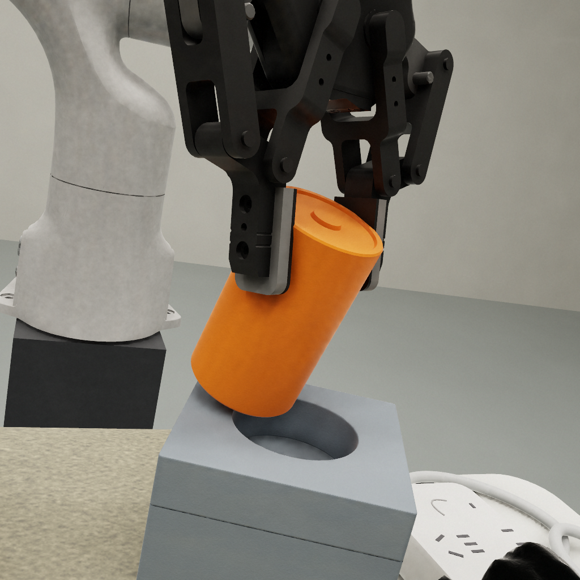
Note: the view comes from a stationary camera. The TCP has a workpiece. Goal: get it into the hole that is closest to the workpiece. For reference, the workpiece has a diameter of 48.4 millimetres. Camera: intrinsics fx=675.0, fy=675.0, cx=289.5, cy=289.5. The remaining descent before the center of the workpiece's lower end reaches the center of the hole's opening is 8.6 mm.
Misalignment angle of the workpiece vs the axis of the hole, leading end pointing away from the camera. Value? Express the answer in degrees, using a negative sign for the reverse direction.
+11
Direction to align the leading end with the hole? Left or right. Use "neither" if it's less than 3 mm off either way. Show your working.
Leading end at (243, 377), hole at (295, 425)
Gap along the axis ≈ 8.6 mm
Pushed straight in, it lands at (239, 395)
Its miss has a component of 60.9 px left
Scale that way ≈ 2.38 px/mm
Offset = 60.9 / 2.38 = 25.6 mm
Answer: Right
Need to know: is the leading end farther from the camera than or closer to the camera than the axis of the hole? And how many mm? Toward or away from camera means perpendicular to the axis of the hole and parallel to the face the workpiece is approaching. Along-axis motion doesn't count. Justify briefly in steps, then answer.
Leading end at (243, 377), hole at (295, 425)
Gap along the axis ≈ 8.6 mm
Pushed straight in, it lands at (239, 395)
Its miss has a component of 16.6 px farther from the camera
Scale that way ≈ 1.03 px/mm
Offset = 16.6 / 1.03 = 16.1 mm
Answer: Farther, 16.1 mm
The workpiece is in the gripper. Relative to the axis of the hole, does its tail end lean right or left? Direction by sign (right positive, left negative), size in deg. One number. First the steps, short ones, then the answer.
Leading end at (243, 377)
50 mm back along its center line: (292, 284)
If it were straight, that would be at (266, 266)
The difference has a component of 29.8 px right
At about 2.48 px/mm, that's 29.8 / 2.48 = 12.0 mm
Its tail end leans asin(12.0 / 50) = 14° that way, so its leading end points left
Answer: +14
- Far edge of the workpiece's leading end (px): (254, 349)
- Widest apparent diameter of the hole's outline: 129 px
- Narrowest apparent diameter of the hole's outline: 57 px
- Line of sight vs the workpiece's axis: 56°
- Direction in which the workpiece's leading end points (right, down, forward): [-0.42, 0.80, 0.43]
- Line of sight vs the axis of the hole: 64°
